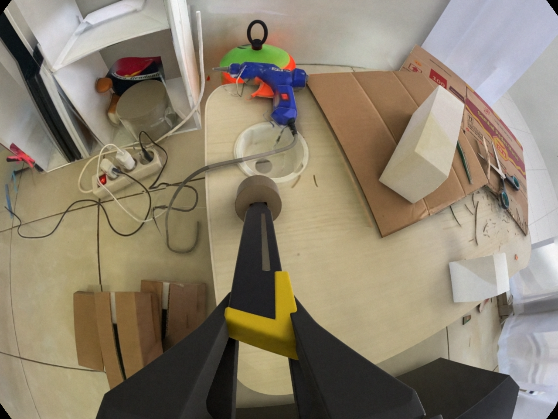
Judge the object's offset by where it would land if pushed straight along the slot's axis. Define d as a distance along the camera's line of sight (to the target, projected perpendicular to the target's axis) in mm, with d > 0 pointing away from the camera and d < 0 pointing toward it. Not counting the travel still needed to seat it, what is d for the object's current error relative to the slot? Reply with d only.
-3.6
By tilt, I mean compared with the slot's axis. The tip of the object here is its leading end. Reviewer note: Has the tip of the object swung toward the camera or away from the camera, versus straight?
The tip has swung 5.4° away from the camera.
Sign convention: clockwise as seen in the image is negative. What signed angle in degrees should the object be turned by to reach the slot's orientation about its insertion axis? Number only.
7.0
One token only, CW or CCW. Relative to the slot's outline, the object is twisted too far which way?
CW
